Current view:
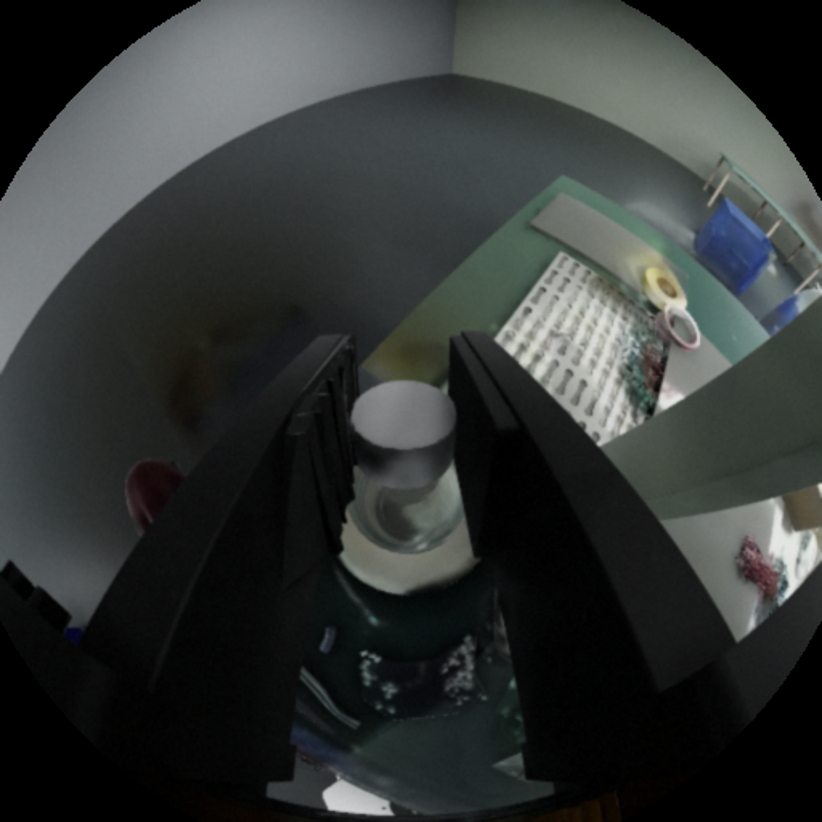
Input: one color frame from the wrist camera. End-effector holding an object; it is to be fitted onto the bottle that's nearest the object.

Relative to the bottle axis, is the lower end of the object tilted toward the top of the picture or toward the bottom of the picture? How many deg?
Down, 29 degrees
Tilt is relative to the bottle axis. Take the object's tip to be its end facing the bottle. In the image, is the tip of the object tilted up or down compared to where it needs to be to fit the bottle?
down
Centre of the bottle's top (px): [407, 463]
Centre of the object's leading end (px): [404, 451]
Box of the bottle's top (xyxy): [370, 428, 444, 500]
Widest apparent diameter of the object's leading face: 98 px
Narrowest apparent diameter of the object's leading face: 72 px
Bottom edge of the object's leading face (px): [403, 491]
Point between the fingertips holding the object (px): [403, 385]
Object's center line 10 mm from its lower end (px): [403, 422]
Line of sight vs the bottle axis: 12 degrees
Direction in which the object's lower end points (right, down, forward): [0.00, 0.77, 0.64]
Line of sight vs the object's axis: 43 degrees
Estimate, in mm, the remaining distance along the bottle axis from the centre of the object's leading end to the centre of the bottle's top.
Can't tell exactly from nearly end-on: probably 5 to 16 mm. A look from the side would settle it.
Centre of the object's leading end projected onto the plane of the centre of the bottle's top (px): [405, 462]
